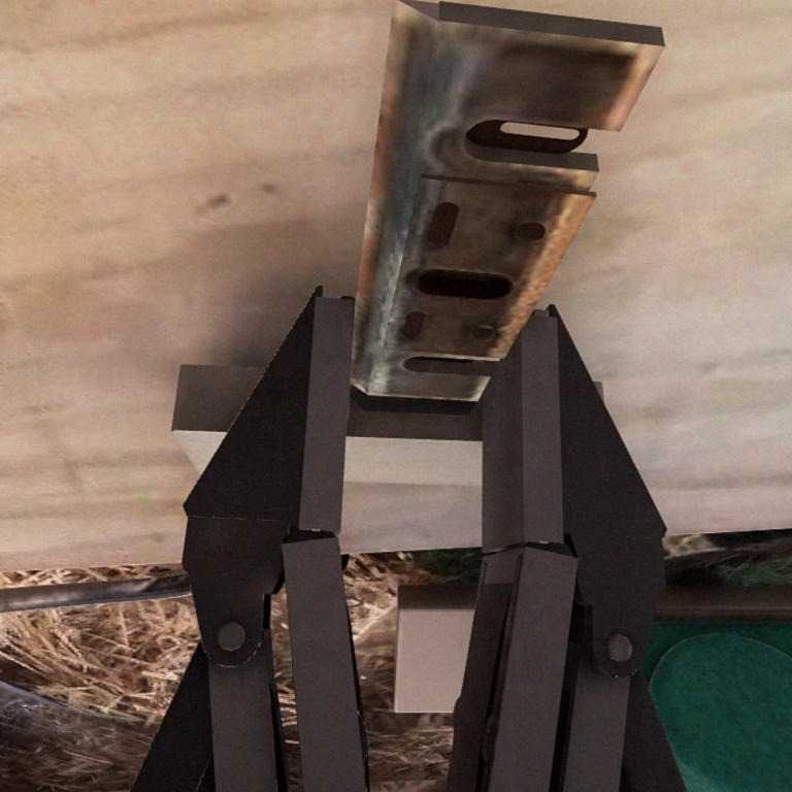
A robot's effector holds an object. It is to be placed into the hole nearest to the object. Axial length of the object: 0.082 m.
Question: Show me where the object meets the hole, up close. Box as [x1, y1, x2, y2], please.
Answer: [140, 20, 620, 500]
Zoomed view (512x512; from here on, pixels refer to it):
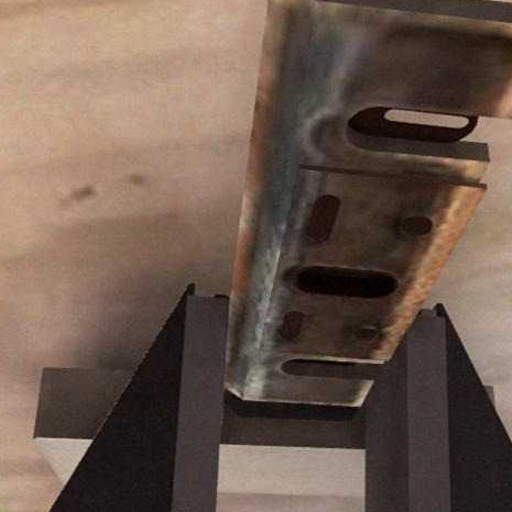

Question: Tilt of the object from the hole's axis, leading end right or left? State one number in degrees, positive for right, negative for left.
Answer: -2

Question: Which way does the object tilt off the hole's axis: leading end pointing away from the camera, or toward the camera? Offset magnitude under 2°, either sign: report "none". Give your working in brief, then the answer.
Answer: Leading end at (290, 395)
50 mm back along its center line: (346, 228)
If it were straight, that would be at (327, 243)
The difference has a component of 20.1 px away from the camera
At about 6.66 px/mm, that's 20.1 / 6.66 = 3.0 mm
Its back end leans asin(3.0 / 50) = 3° that way, so its leading end points toward the camera
So: Toward
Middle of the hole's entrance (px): (289, 405)
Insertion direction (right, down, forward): [-0.07, 0.37, 0.93]
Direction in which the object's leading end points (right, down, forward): [-0.12, 0.42, 0.90]
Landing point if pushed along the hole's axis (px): (287, 407)
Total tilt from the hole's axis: 4°
